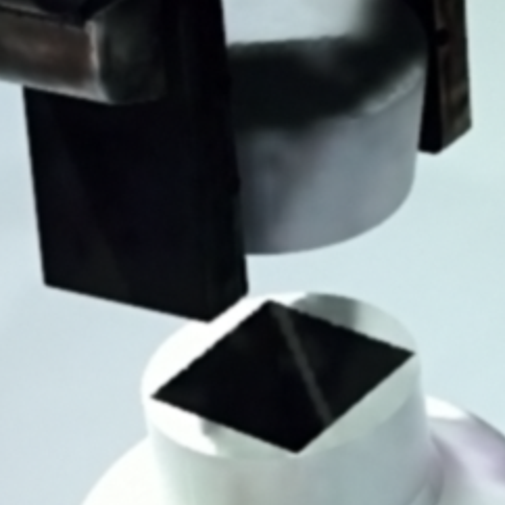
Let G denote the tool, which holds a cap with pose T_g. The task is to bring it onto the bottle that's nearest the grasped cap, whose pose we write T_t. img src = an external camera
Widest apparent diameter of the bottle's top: 281 px
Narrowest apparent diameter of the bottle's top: 162 px
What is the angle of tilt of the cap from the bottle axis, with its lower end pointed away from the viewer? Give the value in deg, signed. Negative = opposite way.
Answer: -1
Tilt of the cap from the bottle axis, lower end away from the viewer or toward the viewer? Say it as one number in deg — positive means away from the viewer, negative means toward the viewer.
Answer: -1
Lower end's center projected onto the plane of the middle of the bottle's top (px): [265, 375]
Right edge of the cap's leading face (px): [413, 159]
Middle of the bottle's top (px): [280, 374]
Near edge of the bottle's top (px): [293, 457]
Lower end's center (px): [230, 154]
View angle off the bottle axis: 55 degrees
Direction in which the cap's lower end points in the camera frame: [-0.09, 0.80, 0.59]
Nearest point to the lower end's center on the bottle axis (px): [247, 153]
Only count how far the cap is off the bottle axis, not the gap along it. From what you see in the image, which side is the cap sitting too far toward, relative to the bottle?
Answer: The left
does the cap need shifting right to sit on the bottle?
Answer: yes
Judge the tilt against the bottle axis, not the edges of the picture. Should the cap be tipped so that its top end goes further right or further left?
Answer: left
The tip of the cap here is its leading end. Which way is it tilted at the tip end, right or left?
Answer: left
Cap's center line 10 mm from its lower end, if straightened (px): [218, 75]
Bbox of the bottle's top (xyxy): [141, 293, 418, 458]
